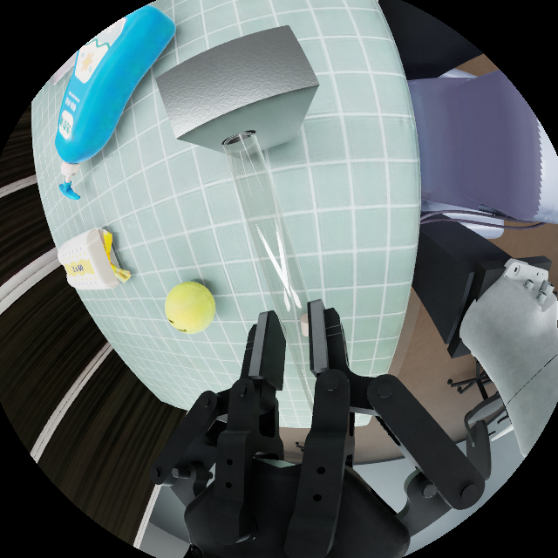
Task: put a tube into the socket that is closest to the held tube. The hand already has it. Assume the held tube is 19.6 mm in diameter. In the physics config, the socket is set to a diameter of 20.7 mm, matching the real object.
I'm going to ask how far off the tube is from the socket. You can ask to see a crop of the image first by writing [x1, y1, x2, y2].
[170, 110, 360, 300]
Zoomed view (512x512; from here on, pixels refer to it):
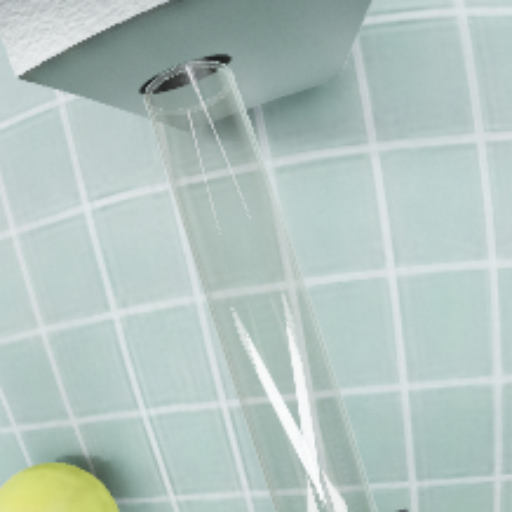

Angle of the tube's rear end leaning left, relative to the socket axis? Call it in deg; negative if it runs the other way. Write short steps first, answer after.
Leading end at (188, 87)
50 mm back along its center line: (259, 302)
If it were straight, that would be at (269, 298)
The difference has a component of 9.7 px left
At about 4.89 px/mm, that's 9.7 / 4.89 = 2.0 mm
Its rear end leans asin(2.0 / 50) = 2° that way, so its leading end points right
=> 2

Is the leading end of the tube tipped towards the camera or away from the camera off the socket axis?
Away
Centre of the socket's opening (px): (185, 74)
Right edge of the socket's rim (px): (231, 58)
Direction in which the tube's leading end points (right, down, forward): [-0.31, -0.94, -0.12]
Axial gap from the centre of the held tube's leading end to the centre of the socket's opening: 3.3 mm
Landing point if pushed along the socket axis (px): (183, 73)
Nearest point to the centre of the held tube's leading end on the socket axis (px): (190, 87)
